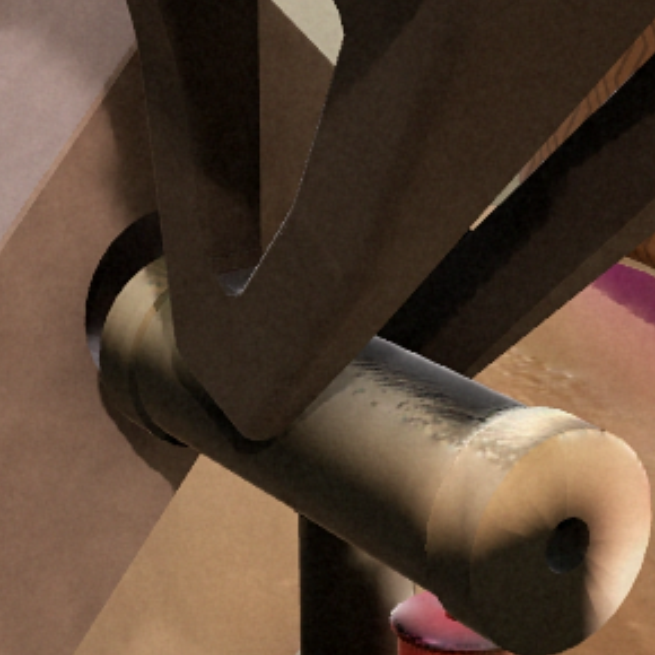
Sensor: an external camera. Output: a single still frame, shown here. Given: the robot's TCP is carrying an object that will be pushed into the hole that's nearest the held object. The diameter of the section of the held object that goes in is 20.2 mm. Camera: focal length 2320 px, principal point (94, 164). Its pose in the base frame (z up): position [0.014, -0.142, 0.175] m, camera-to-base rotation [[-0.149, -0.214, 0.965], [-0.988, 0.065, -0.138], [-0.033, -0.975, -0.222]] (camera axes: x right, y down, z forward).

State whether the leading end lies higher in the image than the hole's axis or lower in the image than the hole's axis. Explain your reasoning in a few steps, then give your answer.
Leading end at (177, 338), hole at (164, 303)
Gap along the axis ≈ 5.6 mm
Pushed straight in, it lands at (146, 326)
Its miss has a component of 28.3 px down in the image
Scale that way ≈ 9.16 px/mm
Offset = 28.3 / 9.16 = 3.1 mm
Answer: Lower
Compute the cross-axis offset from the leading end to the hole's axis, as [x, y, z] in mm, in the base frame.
[1.1, -2.3, 2.2]
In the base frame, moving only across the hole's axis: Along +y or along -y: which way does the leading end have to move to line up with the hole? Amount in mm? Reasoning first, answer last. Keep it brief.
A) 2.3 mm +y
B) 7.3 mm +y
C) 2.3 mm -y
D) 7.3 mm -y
Move down in the image ≈ -3.1 mm, along [-0.20, 0.40, -0.89]
Move farther from the camera ≈ 1.3 mm, along [0.40, -0.80, -0.45]
y: -3.1 × 0.4 + 1.3 × -0.8 = -2.3 mm
Answer: C
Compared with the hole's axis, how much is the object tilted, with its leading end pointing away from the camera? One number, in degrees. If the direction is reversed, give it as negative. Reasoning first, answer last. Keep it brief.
If it were straight, the object would be seen about 40° from end-on
It's seen about 37° from end-on
Its back end leans 40 - 37 = 3° closer to the camera, so its leading end points farther from the camera
Answer: 3
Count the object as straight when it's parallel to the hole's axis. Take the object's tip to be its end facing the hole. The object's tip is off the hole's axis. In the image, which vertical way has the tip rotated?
Up
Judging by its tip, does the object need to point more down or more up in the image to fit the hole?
down
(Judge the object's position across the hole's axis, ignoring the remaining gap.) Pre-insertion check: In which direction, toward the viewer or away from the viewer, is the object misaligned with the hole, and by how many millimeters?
Toward the viewer, 1.3 mm
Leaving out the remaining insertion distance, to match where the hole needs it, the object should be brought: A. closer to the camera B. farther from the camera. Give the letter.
B
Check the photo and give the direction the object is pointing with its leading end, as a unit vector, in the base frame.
[0.93, 0.37, 0.05]
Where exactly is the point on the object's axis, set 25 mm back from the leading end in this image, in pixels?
(313, 410)
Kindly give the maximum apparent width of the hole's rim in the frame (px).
195
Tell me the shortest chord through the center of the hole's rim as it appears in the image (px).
150
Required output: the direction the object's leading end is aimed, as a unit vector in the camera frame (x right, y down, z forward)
[-0.50, -0.22, 0.83]
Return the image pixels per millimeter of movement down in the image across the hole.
9.1
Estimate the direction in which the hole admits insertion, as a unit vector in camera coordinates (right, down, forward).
[-0.57, -0.16, 0.80]
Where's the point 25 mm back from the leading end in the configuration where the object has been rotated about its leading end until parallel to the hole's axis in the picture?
(329, 394)
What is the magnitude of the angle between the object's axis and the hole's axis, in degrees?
6
